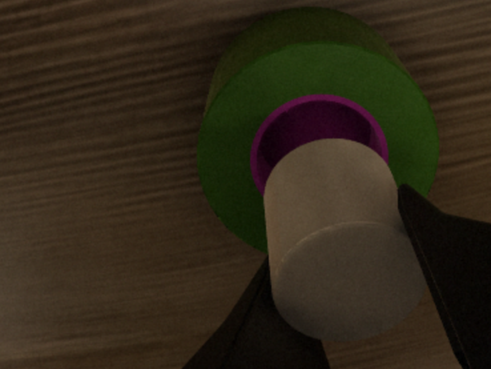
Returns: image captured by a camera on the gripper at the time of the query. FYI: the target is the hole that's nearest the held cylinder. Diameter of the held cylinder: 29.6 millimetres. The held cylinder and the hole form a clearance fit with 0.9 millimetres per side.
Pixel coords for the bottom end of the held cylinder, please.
(329, 195)
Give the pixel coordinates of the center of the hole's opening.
(319, 161)
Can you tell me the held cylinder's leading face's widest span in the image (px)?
131
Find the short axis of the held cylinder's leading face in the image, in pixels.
110
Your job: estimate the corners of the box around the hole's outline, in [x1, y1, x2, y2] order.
[256, 100, 382, 216]
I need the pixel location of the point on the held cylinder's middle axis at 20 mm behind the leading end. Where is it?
(342, 252)
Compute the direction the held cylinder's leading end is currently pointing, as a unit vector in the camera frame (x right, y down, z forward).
[-0.08, -0.40, 0.91]
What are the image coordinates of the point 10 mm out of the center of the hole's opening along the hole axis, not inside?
(323, 179)
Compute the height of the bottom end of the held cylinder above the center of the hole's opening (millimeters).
17
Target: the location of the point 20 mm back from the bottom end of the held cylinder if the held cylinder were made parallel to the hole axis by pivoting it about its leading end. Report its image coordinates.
(339, 243)
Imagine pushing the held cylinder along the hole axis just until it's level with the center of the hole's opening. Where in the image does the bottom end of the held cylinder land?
(322, 162)
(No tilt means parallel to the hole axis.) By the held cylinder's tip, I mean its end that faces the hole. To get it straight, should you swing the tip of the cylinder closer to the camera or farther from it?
farther
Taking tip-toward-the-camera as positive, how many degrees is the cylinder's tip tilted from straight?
7 degrees
